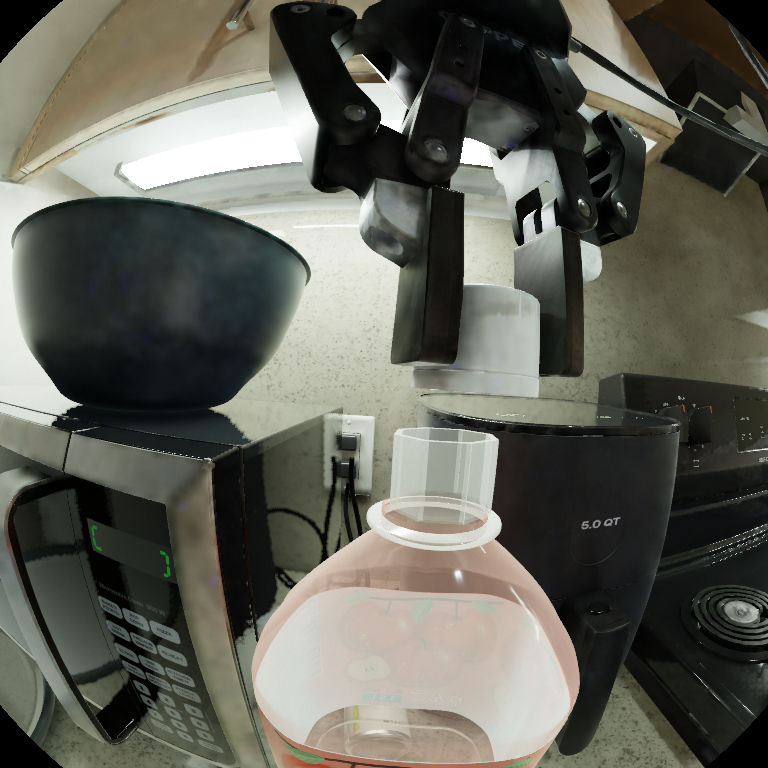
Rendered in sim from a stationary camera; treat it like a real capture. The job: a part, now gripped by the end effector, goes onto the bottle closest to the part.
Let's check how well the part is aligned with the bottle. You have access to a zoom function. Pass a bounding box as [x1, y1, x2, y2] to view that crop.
[350, 250, 580, 480]
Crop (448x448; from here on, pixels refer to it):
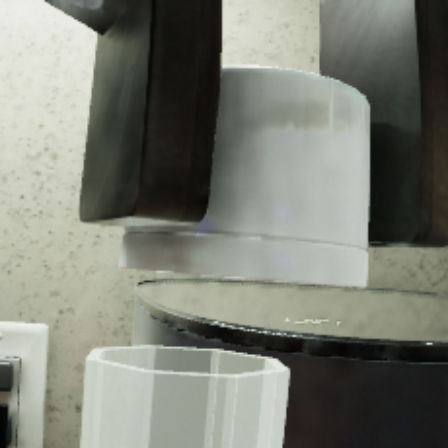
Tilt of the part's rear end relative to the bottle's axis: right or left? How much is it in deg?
1 degree right
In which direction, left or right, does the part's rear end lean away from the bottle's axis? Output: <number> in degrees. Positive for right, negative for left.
+1
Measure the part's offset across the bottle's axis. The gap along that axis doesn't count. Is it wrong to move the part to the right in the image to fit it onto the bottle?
Yes
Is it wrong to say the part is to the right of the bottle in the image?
No
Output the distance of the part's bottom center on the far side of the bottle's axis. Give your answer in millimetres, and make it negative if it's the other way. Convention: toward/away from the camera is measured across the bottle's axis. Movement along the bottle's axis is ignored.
+3
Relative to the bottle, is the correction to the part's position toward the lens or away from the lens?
Toward the lens
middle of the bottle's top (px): [187, 359]
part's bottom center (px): [243, 278]
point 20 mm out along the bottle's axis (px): [197, 192]
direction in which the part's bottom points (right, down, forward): [-0.08, 1.00, 0.01]
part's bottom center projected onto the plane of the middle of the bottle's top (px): [237, 358]
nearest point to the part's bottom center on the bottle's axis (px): [193, 276]
